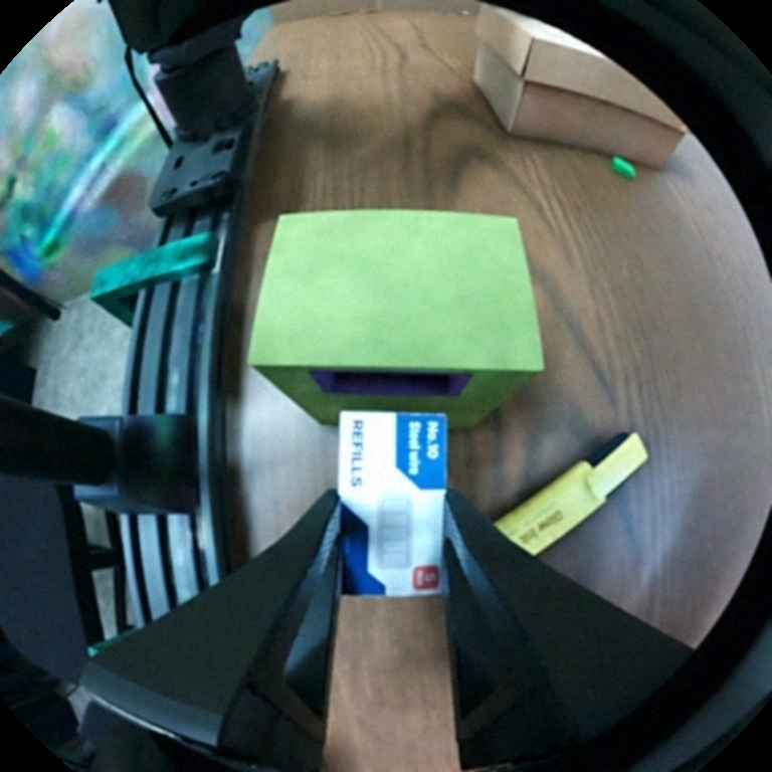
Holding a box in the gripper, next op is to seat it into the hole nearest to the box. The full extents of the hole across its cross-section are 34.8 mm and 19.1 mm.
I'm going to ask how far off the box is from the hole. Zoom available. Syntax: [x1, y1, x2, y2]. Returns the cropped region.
[190, 260, 560, 630]
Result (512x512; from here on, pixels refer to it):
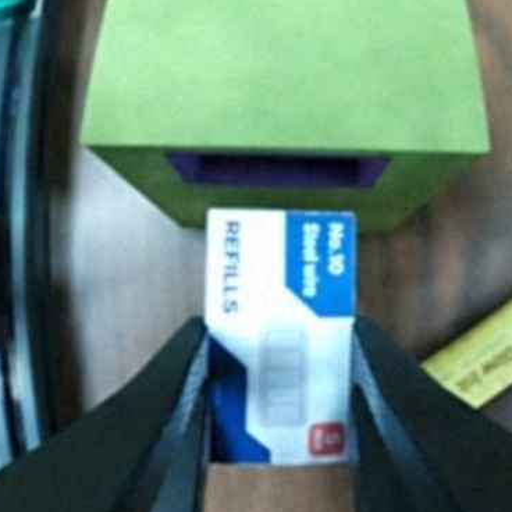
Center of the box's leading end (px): (279, 215)
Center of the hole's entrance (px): (278, 171)
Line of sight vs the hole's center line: 73°
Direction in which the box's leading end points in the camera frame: [0.02, -0.97, 0.23]
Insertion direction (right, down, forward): [0.03, -0.96, 0.28]
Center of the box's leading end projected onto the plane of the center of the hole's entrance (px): (280, 188)

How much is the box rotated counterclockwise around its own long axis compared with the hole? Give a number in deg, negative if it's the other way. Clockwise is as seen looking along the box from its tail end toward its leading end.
-6

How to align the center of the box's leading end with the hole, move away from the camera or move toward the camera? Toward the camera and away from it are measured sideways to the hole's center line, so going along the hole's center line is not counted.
Toward

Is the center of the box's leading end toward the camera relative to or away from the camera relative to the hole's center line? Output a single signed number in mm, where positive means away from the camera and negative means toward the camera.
+13

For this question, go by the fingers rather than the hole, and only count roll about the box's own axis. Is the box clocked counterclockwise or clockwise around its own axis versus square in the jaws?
Clockwise

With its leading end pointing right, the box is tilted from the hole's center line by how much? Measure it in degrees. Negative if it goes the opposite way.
-1

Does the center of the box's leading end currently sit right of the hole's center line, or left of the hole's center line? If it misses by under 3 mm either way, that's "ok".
ok

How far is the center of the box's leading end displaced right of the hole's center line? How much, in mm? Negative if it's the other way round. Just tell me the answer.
+1

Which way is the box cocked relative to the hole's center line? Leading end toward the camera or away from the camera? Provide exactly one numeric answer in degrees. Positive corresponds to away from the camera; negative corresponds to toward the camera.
-3

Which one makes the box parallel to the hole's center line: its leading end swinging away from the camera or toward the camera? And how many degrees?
Away, 3°
